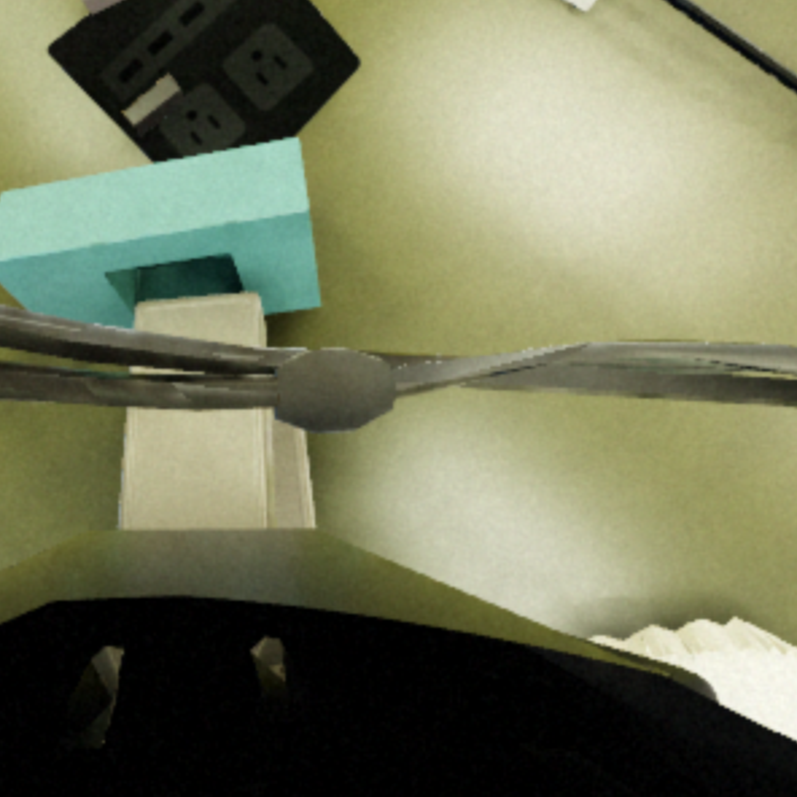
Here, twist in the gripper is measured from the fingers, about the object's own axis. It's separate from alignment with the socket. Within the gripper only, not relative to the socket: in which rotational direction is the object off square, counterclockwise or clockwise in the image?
Counterclockwise
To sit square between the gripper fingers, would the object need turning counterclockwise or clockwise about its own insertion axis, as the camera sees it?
Clockwise
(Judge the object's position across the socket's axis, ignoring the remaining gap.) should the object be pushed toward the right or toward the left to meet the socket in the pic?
toward the left
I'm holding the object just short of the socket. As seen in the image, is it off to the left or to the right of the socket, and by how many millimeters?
To the right, 10 mm
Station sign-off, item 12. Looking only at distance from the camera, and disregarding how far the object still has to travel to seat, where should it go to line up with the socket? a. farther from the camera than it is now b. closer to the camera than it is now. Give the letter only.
b
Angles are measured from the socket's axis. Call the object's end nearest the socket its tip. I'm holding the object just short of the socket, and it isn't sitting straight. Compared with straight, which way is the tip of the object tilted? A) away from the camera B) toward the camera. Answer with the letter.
B
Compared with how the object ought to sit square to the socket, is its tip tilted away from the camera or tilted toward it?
Toward it
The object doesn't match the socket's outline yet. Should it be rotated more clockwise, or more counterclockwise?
It should be rotated more counterclockwise.
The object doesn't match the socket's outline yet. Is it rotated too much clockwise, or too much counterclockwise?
It's rotated too much clockwise.
